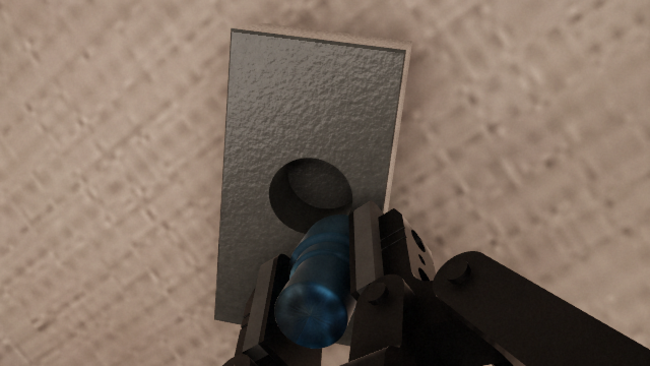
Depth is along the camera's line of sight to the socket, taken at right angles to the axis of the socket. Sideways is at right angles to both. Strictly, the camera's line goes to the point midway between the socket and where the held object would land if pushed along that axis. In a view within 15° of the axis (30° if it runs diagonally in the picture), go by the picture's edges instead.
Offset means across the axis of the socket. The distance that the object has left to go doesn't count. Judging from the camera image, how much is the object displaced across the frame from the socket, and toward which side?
16.8 mm toward the right
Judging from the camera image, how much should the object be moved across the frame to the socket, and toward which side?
16.8 mm toward the left
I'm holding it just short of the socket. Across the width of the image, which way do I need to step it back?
To the left.
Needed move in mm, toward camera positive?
5.9 mm
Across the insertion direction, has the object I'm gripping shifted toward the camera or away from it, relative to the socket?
It has shifted away from the camera.
